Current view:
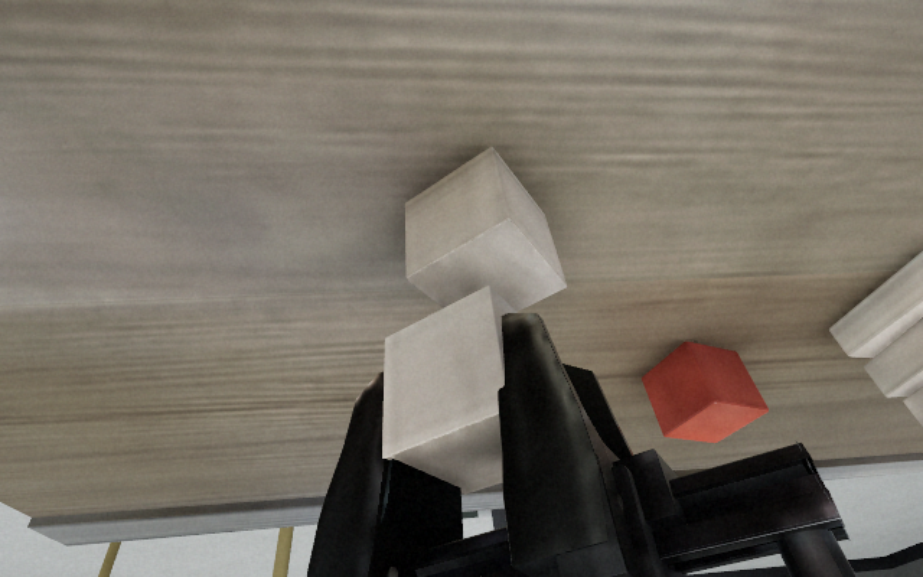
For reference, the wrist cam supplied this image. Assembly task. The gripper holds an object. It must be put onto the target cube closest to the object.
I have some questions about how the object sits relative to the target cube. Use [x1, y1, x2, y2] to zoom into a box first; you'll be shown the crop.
[290, 90, 710, 510]
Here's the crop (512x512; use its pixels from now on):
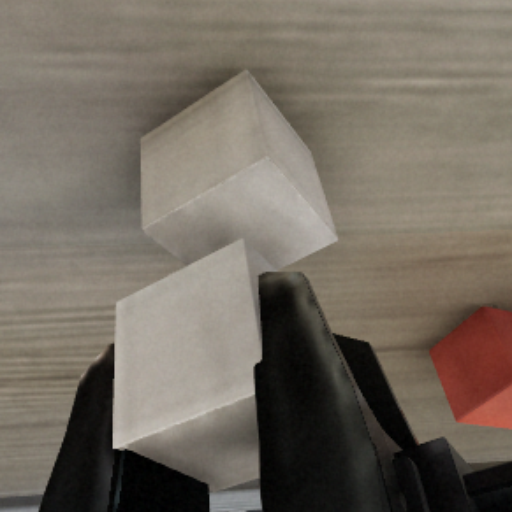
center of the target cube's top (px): [243, 235]
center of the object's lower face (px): [220, 305]
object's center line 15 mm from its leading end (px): [228, 374]
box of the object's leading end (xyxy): [114, 236, 318, 359]
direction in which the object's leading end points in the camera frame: [-0.08, -0.75, 0.66]
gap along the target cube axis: 11.1 mm
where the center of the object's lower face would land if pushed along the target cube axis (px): [214, 262]
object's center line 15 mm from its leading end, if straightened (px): [228, 374]

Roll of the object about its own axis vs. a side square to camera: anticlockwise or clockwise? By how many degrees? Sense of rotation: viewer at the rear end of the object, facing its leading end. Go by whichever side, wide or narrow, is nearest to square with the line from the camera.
30° anticlockwise

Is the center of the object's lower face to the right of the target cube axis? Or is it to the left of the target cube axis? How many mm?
6.5 mm left

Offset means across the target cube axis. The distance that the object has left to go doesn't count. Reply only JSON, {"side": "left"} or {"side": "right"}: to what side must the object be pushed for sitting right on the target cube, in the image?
{"side": "right"}

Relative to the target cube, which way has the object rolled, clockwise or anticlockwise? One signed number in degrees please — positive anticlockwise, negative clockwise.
-1

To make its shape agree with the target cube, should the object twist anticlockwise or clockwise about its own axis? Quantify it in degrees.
1° anticlockwise

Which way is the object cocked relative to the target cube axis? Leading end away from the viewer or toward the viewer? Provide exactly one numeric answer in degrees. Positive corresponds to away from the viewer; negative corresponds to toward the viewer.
-1

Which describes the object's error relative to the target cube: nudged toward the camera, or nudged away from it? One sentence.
It's nudged away from the camera.

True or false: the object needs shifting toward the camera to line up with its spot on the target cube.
True
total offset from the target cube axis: 9.4 mm
